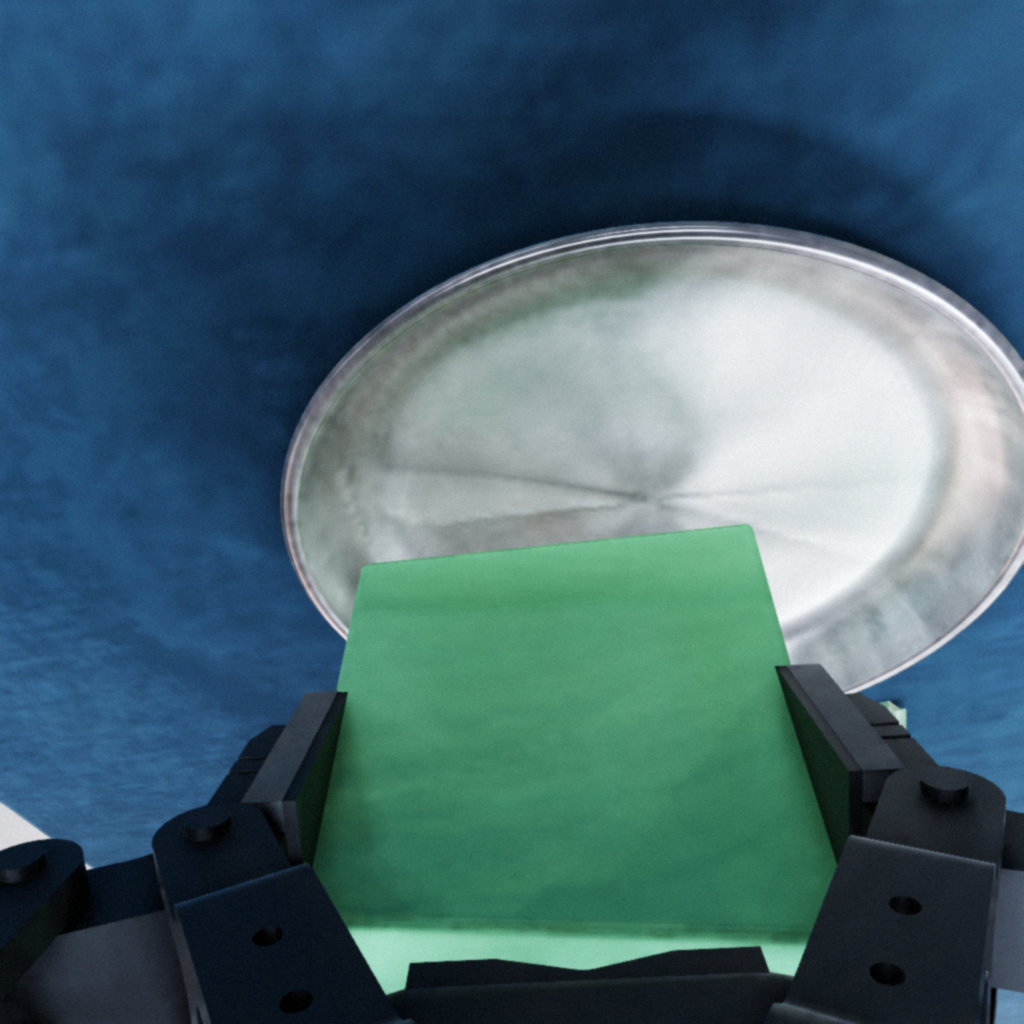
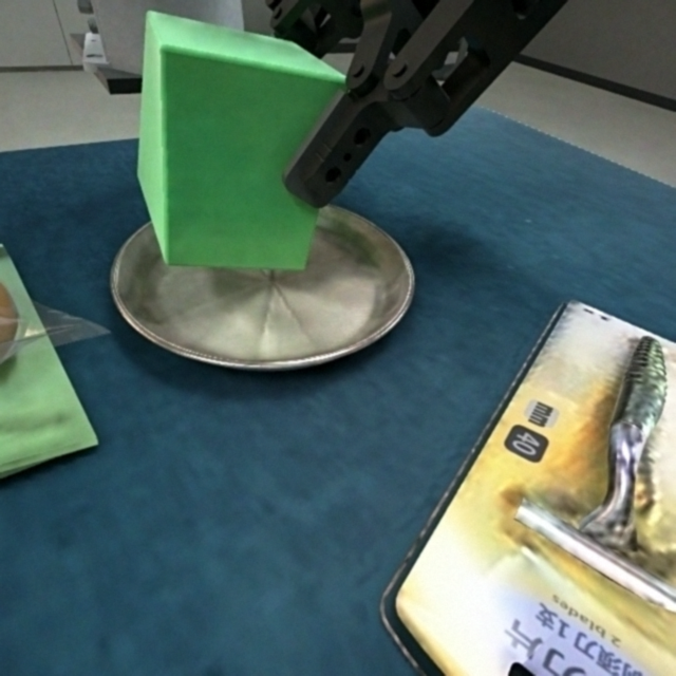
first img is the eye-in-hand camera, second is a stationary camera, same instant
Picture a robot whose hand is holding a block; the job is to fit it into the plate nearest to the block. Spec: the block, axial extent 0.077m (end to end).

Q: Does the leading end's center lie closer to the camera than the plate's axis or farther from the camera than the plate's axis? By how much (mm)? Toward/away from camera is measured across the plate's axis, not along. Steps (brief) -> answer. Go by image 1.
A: Image 1: leading end at (564, 665), plate at (651, 552)
Image 2: leading end at (219, 222), plate at (270, 259)
Let g be the gap along the axis, d the offset away from image 1's camera, and s the offset to the right in image 1
s ≈ -18.0 mm
In image 1 it looks 20.5 mm out along the axis: 0.77 g + 0.63 d + 0.04 s = 20.5
In image 2 it looks -23.4 mm across the axis (right is positive): -0.94 d + 0.34 s = -23.4
Solving: g = 12.5 mm, d = 18.4 mm
Answer: Farther, 18.4 mm

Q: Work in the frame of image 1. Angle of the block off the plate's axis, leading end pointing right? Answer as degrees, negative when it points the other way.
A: -4

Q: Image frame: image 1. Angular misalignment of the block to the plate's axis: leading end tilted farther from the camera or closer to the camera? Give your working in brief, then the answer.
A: If it were straight, the block would be seen about 57° from end-on
It's seen about 42° from end-on
Its rear end leans 57 - 42 = 15° closer to the camera, so its leading end points farther from the camera
Answer: Farther

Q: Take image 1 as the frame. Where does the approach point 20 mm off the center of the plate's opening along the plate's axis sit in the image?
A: (660, 639)

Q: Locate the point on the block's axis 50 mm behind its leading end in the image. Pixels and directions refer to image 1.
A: (590, 887)

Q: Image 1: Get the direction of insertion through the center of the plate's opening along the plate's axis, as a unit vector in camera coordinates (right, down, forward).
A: [0.01, -0.74, 0.67]

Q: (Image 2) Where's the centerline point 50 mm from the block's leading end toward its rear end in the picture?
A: (241, 111)

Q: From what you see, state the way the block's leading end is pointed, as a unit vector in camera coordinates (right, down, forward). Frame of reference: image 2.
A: [-0.35, 0.70, 0.62]

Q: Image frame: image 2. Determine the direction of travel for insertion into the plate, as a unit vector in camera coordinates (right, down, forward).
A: [-0.11, 0.71, 0.70]

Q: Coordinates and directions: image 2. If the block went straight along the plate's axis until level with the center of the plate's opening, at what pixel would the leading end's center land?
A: (221, 245)

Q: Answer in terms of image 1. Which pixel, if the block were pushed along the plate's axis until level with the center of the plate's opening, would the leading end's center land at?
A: (562, 614)

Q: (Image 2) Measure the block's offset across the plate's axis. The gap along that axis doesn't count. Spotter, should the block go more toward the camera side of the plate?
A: Yes

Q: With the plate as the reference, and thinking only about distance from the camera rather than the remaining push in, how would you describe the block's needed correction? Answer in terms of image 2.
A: Closer to the camera
